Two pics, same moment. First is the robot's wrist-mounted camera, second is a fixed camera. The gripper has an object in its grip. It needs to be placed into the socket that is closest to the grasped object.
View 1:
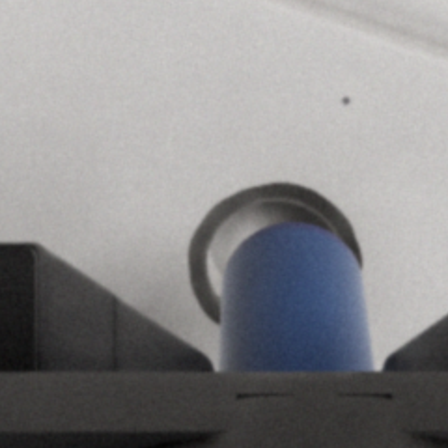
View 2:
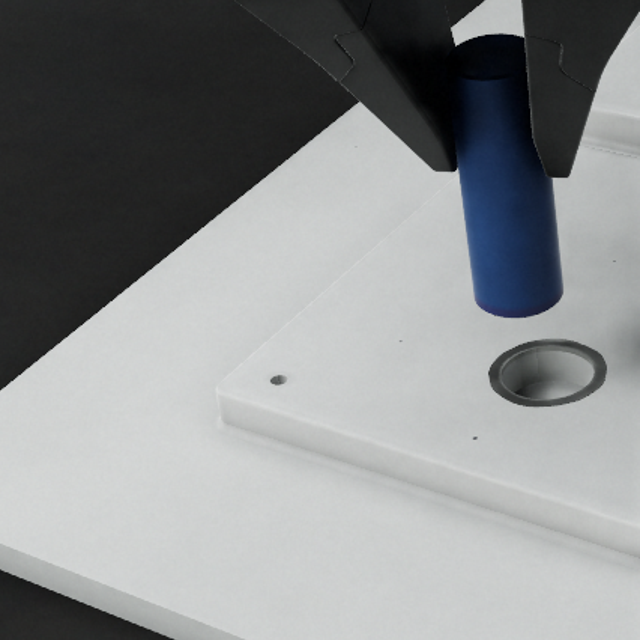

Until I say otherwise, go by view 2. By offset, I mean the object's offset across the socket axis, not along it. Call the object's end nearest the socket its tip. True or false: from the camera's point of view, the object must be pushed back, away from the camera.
True

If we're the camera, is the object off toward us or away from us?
toward us

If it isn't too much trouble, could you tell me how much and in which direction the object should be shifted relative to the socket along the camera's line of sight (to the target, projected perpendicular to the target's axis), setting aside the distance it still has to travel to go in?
6.7 mm away from the camera

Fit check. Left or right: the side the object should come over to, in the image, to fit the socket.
Right

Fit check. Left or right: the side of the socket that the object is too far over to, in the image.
Left

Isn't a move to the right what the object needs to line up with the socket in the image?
Yes
